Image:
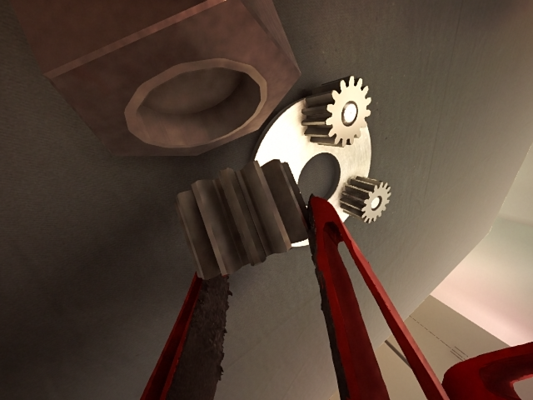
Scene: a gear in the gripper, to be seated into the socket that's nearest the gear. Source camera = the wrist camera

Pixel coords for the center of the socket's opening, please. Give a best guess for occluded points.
[206, 116]
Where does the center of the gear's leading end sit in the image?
[235, 185]
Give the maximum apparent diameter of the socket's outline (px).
128 px
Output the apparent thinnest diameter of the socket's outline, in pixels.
72 px
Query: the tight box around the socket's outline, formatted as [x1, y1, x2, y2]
[136, 67, 260, 145]
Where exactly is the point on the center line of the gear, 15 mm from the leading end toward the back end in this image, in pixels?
[249, 223]
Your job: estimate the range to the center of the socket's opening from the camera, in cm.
7.4 cm
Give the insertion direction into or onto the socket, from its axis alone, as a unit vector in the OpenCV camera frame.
[-0.38, -0.92, -0.03]
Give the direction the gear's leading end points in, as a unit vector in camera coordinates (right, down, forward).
[-0.36, -0.93, 0.11]
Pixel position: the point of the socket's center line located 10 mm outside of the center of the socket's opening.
[216, 142]
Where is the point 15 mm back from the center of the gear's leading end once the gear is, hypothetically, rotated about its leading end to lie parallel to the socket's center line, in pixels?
[250, 222]
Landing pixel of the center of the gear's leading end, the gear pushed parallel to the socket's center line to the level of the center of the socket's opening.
[206, 116]
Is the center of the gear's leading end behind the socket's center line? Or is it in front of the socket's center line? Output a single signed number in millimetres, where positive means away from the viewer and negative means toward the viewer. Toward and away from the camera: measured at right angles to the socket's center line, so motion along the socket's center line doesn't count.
0
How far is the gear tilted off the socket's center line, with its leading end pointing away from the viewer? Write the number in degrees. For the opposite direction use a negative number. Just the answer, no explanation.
8
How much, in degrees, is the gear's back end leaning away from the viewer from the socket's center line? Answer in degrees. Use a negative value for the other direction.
-8
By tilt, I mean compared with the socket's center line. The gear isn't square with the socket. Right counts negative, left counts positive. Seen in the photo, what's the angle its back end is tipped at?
2°
